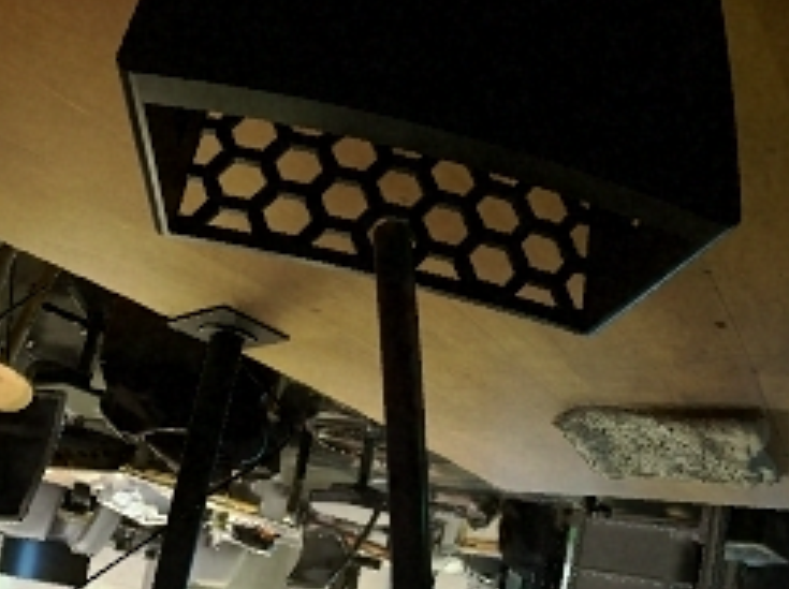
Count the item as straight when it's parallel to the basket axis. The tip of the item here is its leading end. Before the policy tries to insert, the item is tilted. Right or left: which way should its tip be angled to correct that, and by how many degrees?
Right, 13 degrees

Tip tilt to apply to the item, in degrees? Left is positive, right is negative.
-13°

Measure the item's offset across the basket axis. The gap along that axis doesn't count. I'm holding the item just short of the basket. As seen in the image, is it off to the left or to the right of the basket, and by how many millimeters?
To the left, 3.5 mm

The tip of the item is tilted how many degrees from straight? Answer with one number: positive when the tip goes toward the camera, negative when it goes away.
+4°

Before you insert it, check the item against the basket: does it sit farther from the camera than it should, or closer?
Closer
